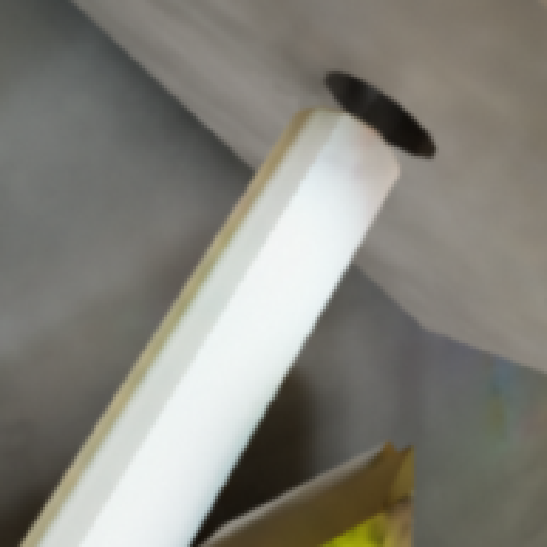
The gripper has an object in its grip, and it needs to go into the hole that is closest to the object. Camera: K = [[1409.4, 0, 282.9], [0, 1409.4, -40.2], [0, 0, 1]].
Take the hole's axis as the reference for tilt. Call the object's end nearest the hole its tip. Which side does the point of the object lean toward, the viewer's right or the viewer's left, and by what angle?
The viewer's left, 5°

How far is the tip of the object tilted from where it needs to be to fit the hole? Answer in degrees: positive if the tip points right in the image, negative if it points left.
-5°

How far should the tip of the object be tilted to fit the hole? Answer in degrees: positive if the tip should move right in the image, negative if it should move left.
+5°

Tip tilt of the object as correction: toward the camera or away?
As correction, the tip should be tilted 13° toward the camera.

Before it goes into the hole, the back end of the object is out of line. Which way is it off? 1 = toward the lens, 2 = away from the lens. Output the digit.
1

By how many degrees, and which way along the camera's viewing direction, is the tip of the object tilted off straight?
13° away from the camera

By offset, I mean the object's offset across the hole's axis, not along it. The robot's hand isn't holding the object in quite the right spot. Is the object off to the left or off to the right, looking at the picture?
It's off to the left.

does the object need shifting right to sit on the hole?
yes

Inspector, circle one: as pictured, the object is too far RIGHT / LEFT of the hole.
Left

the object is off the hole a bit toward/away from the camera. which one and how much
away, 3.2 mm

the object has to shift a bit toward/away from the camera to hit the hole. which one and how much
toward, 3.2 mm

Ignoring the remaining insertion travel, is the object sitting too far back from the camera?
Yes.
